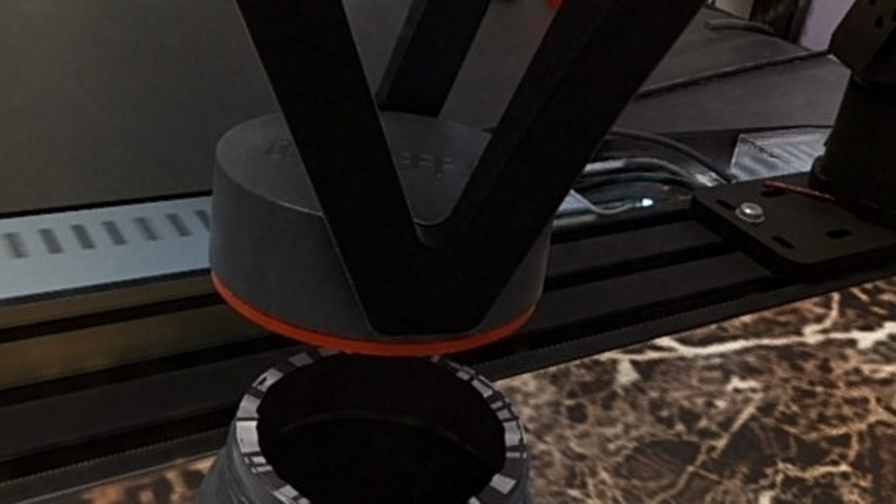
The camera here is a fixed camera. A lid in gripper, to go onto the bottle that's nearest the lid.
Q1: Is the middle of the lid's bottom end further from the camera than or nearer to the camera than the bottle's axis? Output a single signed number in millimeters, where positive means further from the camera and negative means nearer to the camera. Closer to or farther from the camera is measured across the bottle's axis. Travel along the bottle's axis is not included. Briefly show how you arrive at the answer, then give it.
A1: Leading end at (377, 274), bottle at (385, 425)
Gap along the axis ≈ 17.1 mm
Pushed straight on, it lands at (365, 365)
Its miss has a component of 57.0 px further from the camera
Scale that way ≈ 3.93 px/mm
Offset = 57.0 / 3.93 = 14.5 mm
Answer: 14.5
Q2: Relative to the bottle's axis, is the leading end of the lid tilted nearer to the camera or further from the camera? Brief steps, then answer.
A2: If it were straight, the lid would be seen about 60° from end-on
It's seen about 64° from end-on
Its rear end leans 64 - 60 = 4° further from the camera, so its leading end points nearer to the camera
Answer: Nearer
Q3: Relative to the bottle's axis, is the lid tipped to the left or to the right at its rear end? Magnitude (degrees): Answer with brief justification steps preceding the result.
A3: Leading end at (377, 274)
10 mm back along its center line: (384, 215)
If it were straight, that would be at (386, 217)
The difference has a component of 1.5 px to the left
At about 6.66 px/mm, that's 1.5 / 6.66 = 0.2 mm
Its rear end leans asin(0.2 / 10) = 1° that way, so its leading end points to the right
Answer: Left, 1°
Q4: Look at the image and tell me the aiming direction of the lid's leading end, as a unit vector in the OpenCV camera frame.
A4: [-0.15, 0.93, 0.34]
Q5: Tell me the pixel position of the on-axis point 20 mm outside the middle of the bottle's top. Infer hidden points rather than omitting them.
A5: (402, 312)
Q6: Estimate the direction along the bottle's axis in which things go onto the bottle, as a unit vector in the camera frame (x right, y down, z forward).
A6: [-0.18, 0.89, 0.41]
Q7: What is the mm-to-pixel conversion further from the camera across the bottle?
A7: 4.3
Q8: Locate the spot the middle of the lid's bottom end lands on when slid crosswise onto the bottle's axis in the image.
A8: (400, 329)
